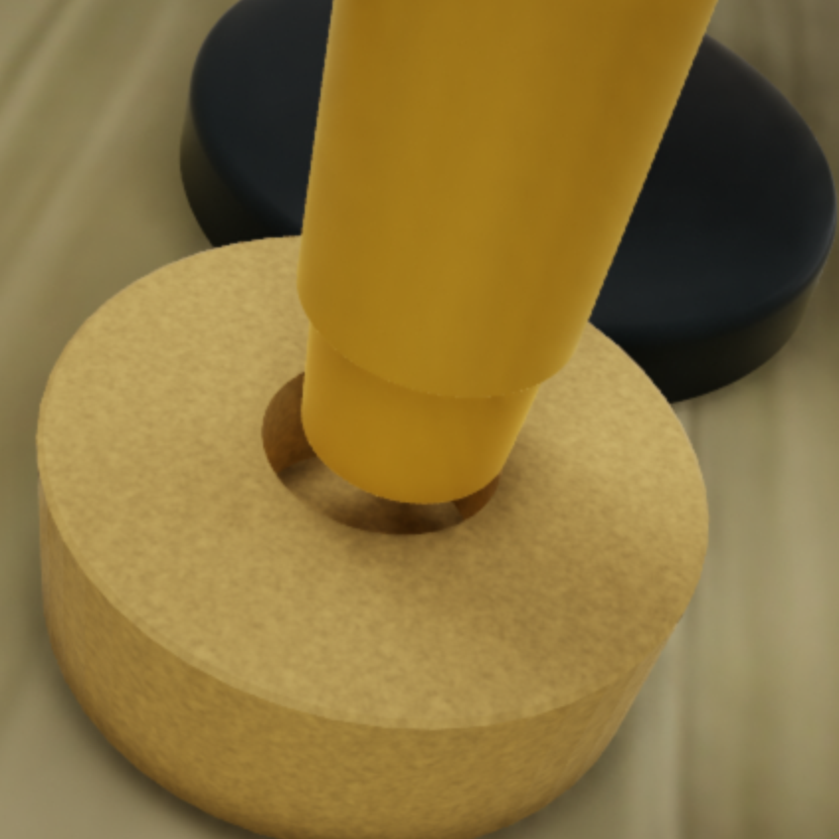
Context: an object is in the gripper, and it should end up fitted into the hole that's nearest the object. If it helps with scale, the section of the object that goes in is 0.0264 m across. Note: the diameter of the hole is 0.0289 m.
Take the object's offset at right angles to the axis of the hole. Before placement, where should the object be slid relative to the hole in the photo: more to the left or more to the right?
It should be slid more to the left.

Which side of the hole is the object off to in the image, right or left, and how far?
Right, 2.0 mm

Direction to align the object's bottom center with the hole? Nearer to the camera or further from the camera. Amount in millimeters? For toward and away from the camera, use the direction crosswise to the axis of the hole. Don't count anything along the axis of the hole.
Further, 1.2 mm

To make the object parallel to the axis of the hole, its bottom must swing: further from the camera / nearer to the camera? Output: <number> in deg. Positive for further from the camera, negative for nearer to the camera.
0

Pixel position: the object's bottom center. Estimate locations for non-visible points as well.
(405, 429)

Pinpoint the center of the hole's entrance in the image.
(383, 442)

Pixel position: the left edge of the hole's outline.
(264, 412)

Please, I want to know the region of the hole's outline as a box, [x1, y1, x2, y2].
[261, 360, 502, 534]

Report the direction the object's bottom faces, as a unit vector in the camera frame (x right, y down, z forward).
[-0.16, 0.61, 0.78]

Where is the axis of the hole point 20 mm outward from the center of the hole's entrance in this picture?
(416, 308)

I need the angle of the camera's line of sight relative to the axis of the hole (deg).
47°

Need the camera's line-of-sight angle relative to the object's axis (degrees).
48°

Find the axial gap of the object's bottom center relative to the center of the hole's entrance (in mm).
4.0 mm

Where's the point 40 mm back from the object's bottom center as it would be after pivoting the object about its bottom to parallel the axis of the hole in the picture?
(486, 115)

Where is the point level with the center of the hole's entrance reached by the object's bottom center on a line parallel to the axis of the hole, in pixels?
(398, 453)
